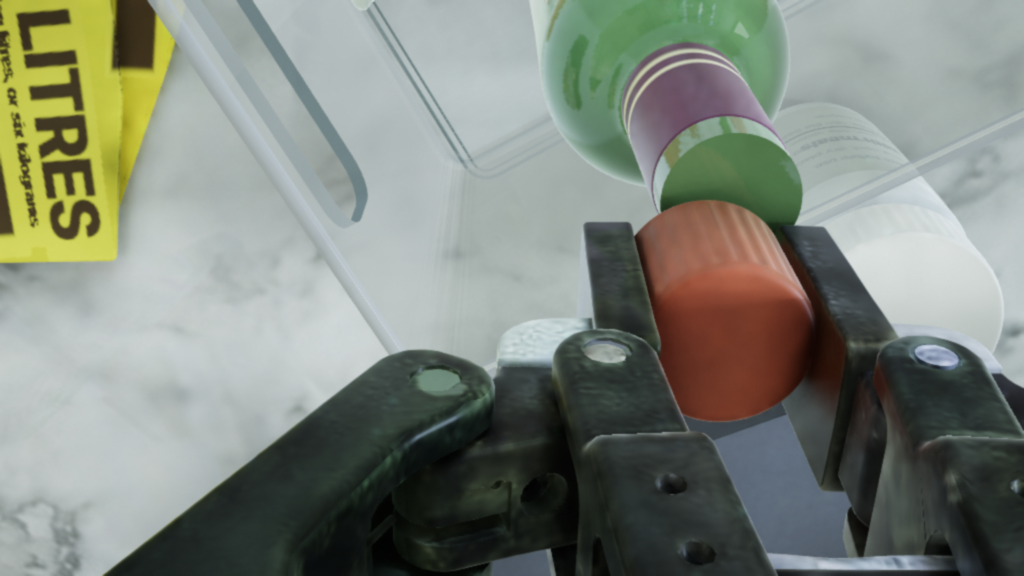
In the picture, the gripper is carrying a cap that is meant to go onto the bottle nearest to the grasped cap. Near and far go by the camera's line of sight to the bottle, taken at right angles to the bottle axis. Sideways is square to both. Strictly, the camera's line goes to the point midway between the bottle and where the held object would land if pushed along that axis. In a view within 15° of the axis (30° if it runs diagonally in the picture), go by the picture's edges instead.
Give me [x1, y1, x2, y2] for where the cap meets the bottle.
[480, 20, 880, 420]
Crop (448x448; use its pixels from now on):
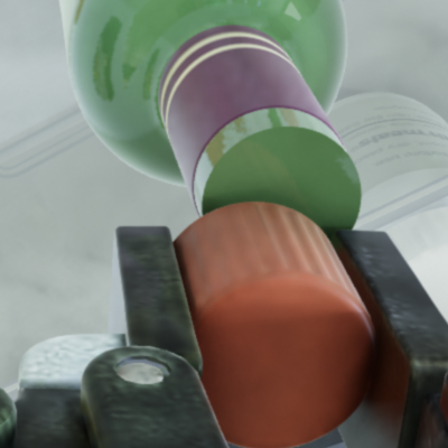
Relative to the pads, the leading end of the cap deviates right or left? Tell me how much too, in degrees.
0 degrees
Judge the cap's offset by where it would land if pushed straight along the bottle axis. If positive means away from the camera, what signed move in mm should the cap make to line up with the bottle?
-7.8 mm
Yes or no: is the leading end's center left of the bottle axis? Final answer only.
yes
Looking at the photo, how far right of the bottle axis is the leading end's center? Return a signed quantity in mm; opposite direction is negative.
-8.1
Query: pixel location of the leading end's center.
[247, 286]
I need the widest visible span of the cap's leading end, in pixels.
186 px
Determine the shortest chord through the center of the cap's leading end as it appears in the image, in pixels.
163 px
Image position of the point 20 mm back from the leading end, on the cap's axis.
[274, 360]
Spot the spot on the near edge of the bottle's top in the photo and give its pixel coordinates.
[252, 133]
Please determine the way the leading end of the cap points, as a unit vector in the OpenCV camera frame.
[-0.01, -0.44, 0.90]
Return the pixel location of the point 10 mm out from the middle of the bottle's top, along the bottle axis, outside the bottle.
[296, 233]
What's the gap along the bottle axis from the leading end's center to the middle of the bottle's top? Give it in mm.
2.8 mm
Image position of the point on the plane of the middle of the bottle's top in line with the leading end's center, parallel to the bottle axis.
[244, 277]
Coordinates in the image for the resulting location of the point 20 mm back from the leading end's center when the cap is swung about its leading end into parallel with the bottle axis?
[274, 359]
